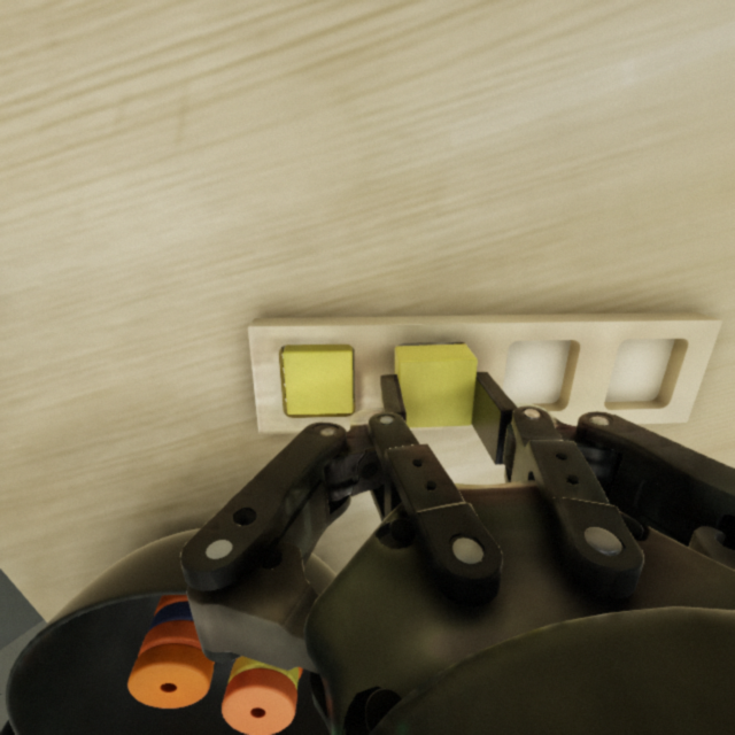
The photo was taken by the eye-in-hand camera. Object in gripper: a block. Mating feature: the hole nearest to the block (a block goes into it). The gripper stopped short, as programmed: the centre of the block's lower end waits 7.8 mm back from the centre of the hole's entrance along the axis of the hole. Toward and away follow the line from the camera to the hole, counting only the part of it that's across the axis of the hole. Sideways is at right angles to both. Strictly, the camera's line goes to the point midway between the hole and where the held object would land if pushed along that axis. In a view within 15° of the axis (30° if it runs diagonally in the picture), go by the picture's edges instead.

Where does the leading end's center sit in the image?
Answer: [429, 376]
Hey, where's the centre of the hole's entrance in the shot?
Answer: [430, 379]
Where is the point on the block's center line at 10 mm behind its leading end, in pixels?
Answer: [433, 387]
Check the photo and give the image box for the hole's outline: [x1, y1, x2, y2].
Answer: [393, 341, 470, 415]
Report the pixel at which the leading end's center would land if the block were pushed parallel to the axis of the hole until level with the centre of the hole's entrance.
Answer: [425, 370]
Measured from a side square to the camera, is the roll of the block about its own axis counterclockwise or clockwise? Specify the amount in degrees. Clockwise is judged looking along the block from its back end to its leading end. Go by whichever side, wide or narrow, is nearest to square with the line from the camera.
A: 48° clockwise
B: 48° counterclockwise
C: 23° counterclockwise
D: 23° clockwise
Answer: D
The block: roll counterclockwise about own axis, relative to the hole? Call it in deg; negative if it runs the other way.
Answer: 1
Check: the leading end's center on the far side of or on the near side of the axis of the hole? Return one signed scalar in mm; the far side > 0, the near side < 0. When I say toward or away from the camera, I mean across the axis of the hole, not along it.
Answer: -5.6
